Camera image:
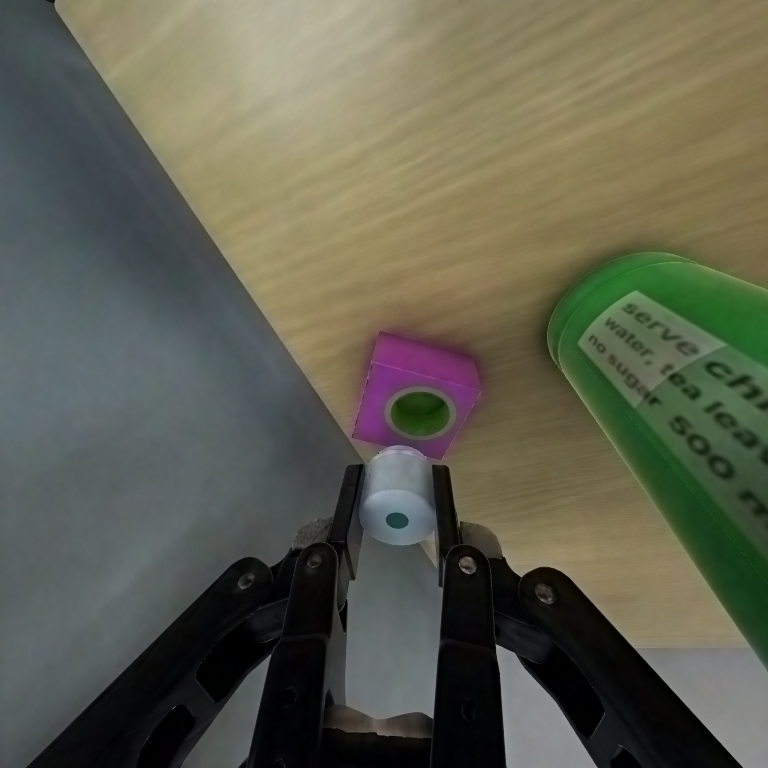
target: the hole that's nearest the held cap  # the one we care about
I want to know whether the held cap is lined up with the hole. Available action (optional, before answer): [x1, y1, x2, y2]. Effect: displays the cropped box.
[280, 340, 530, 590]
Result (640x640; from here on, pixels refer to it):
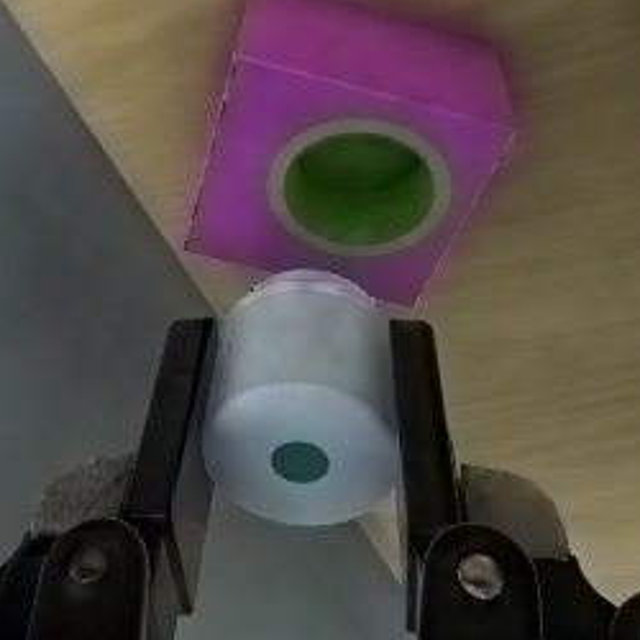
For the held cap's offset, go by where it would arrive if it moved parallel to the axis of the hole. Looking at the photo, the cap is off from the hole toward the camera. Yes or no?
No
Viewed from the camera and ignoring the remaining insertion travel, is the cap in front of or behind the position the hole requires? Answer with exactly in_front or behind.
behind
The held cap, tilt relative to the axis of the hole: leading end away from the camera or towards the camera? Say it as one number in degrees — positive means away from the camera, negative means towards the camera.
10
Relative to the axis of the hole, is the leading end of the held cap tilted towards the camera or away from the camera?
away
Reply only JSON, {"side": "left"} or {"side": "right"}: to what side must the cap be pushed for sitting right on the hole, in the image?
{"side": "right"}
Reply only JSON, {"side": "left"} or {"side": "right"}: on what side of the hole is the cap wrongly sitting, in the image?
{"side": "left"}
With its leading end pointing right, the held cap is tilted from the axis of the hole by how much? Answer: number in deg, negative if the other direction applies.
0
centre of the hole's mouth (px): (358, 192)
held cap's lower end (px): (309, 326)
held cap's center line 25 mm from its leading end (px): (301, 441)
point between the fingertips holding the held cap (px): (305, 356)
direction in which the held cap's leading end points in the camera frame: [0.10, -0.45, 0.89]
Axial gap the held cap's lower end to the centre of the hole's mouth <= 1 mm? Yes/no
no
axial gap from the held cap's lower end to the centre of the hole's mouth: 32.4 mm
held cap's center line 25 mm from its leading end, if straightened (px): (300, 458)
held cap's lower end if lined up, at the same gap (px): (357, 316)
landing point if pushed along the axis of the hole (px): (317, 202)
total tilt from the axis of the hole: 10°
